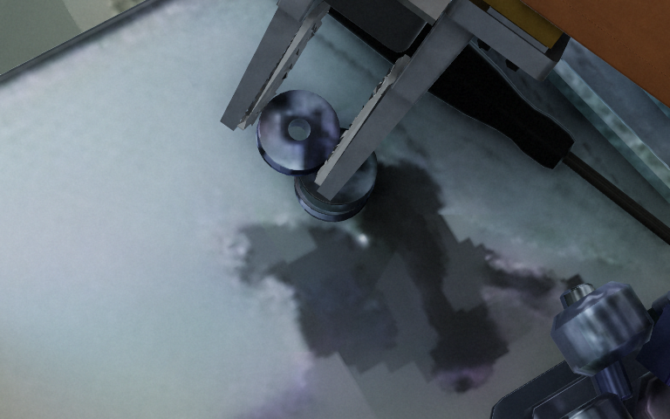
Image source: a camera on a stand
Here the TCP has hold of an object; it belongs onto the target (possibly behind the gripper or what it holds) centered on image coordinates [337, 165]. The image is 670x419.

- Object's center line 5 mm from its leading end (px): [297, 132]
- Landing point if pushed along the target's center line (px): [296, 139]
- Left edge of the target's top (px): [296, 164]
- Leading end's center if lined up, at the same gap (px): [337, 163]

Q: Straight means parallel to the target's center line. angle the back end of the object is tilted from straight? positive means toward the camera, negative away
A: +3.7°

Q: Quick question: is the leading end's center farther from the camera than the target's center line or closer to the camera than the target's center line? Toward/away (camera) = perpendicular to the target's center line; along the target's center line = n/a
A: Farther
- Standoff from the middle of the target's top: 2.3 mm
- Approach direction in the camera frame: [-0.02, 0.23, 0.97]

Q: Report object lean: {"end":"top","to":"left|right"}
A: {"end":"top","to":"right"}

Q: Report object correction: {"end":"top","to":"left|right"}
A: {"end":"top","to":"left"}
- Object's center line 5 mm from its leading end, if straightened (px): [295, 131]
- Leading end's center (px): [295, 136]
